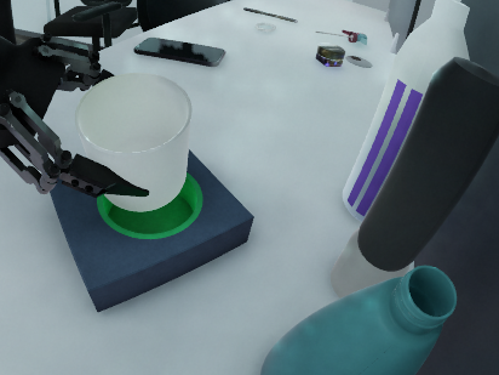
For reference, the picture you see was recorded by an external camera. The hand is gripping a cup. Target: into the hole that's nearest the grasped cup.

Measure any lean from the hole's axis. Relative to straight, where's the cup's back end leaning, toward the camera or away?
It's leaning toward the camera.

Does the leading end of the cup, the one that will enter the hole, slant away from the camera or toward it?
away

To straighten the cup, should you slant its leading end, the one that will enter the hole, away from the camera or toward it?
toward

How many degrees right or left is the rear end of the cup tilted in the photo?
3° left.

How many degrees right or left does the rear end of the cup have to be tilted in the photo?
3° right.

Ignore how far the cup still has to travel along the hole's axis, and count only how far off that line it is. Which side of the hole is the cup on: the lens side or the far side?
the far side

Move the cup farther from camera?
No

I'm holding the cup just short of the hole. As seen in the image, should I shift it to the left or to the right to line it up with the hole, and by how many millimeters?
To the right, 5.5 mm

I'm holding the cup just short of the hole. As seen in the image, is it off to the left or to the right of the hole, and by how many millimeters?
To the left, 5.5 mm

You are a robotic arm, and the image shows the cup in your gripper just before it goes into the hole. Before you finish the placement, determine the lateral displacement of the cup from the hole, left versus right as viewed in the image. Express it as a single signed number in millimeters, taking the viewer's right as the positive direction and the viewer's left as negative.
-5.5 mm
